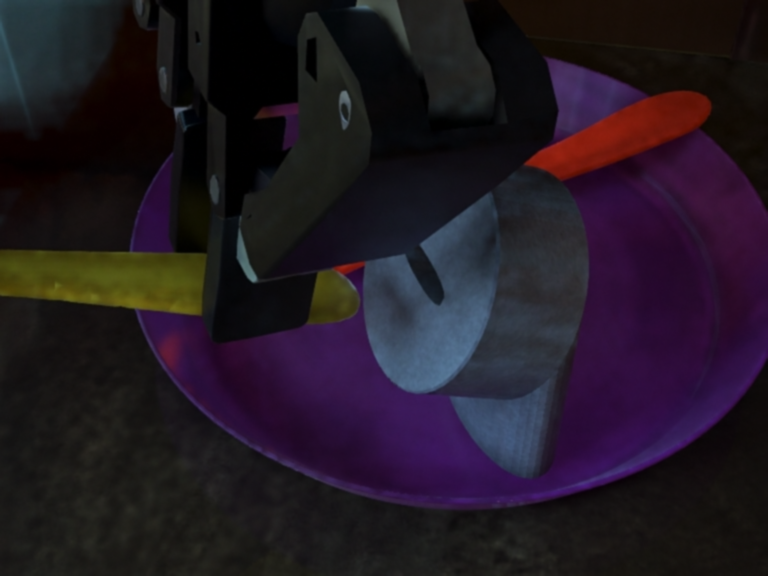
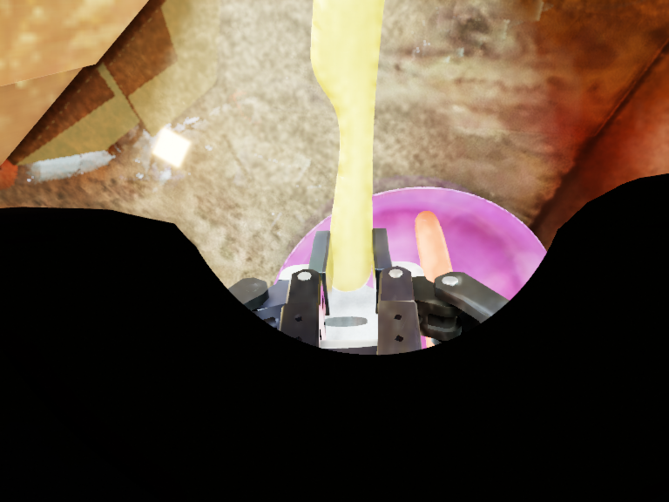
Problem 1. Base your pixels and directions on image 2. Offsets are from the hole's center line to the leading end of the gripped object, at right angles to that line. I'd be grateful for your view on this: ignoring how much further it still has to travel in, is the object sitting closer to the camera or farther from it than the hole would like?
farther
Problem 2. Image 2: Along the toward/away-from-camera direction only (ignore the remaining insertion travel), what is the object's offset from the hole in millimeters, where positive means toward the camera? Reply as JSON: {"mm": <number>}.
{"mm": -10.0}
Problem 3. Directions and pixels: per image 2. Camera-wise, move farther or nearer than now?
Nearer
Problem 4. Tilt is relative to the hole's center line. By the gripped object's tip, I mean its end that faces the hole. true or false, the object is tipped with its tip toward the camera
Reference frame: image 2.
true
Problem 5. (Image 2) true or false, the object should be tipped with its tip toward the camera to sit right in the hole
false
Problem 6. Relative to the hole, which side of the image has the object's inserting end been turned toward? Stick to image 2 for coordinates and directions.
Right
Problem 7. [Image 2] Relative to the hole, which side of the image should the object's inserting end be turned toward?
Left
